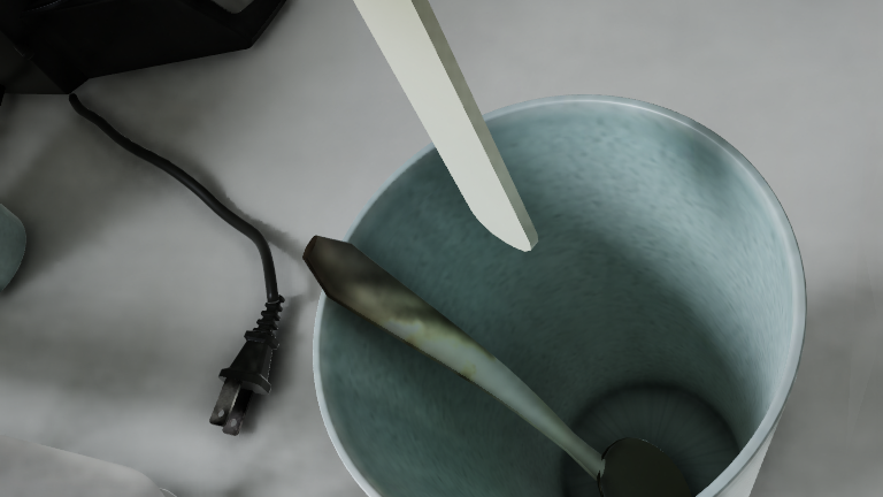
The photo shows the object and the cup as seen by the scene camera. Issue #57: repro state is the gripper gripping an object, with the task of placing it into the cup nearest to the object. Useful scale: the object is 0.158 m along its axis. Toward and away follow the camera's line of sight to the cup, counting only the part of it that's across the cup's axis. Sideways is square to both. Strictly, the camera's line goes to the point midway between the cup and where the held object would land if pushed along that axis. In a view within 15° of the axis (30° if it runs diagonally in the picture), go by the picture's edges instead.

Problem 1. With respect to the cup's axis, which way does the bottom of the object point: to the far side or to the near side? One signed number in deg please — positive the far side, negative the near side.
-3
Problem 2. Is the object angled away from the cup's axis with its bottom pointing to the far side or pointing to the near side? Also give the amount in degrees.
3 degrees to the near side
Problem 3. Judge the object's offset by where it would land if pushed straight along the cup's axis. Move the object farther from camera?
No
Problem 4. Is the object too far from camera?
Yes
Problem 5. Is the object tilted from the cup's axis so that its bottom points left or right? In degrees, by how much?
3 degrees left
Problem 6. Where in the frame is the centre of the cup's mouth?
(533, 298)
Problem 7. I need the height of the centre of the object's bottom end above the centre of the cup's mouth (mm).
2.0
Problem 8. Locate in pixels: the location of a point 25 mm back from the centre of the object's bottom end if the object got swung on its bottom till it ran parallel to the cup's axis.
(466, 167)
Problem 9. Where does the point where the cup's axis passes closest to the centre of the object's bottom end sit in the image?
(530, 294)
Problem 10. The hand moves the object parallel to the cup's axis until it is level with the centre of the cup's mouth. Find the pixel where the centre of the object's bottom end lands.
(516, 245)
